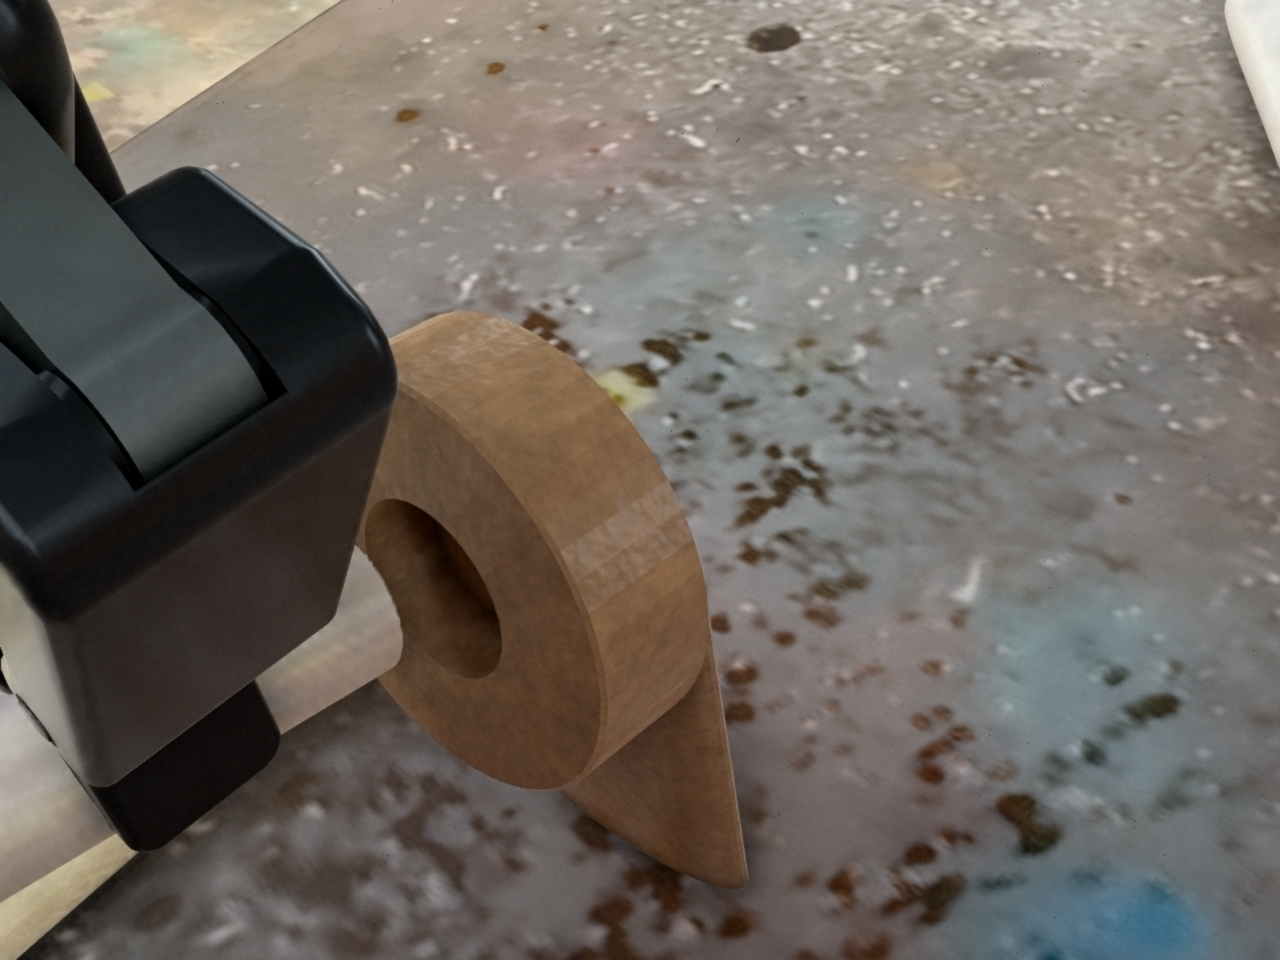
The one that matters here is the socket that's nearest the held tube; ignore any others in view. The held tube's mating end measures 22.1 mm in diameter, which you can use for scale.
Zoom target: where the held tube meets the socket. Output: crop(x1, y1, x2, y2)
crop(0, 290, 670, 960)
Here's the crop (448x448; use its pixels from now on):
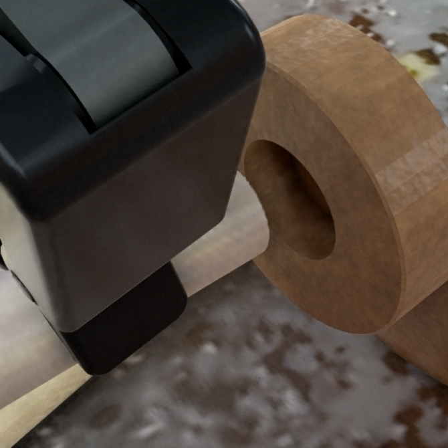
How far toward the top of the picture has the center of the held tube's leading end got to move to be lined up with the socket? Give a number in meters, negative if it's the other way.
-0.0048
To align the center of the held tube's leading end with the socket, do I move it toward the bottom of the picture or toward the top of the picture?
Down
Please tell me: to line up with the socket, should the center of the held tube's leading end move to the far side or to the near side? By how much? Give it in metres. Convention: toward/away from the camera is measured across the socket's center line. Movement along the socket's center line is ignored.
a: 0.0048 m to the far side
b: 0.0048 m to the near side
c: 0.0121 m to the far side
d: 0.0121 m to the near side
d
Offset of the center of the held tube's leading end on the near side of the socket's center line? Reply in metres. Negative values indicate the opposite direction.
-0.0121
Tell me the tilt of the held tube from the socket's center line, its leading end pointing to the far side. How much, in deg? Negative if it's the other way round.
-1
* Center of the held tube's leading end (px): [237, 204]
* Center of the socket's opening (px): [288, 200]
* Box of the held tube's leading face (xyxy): [205, 155, 270, 252]
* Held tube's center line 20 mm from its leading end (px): [152, 251]
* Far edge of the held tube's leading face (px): [219, 216]
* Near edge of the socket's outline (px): [316, 183]
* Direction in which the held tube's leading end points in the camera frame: [0.71, -0.41, 0.57]
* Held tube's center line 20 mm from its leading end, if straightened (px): [155, 255]
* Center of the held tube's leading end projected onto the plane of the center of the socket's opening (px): [252, 194]
